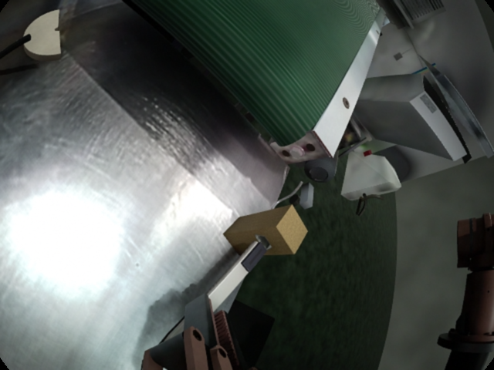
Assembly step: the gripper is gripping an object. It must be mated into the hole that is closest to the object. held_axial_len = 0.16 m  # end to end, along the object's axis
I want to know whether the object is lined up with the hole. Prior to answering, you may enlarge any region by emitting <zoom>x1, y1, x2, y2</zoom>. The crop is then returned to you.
<zoom>210, 190, 310, 290</zoom>
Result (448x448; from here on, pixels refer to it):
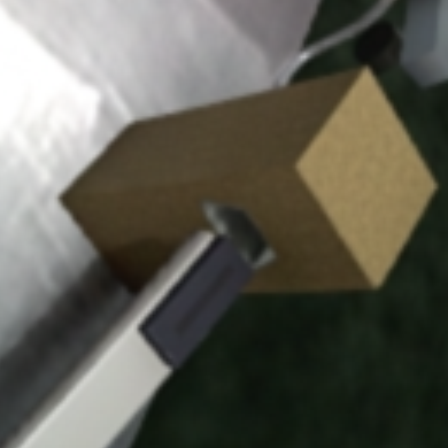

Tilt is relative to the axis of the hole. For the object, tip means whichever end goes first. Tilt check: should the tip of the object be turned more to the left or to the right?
left

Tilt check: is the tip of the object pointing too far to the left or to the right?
right

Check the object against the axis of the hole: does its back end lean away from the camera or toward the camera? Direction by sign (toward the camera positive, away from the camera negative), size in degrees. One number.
-4

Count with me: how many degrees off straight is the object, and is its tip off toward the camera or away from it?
4 degrees, toward the camera.

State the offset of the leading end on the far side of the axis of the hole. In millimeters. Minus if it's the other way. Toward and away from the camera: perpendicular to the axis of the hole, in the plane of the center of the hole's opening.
0.3

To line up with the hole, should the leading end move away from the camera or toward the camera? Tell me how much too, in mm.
Toward, 0.3 mm
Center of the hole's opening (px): (240, 235)
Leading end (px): (227, 252)
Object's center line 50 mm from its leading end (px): (76, 428)
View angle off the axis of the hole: 57°
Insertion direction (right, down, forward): [0.56, -0.51, 0.66]
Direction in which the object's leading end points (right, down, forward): [0.60, -0.53, 0.61]
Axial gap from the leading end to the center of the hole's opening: 5.2 mm
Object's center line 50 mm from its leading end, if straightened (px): (86, 430)
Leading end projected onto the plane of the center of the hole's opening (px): (240, 236)
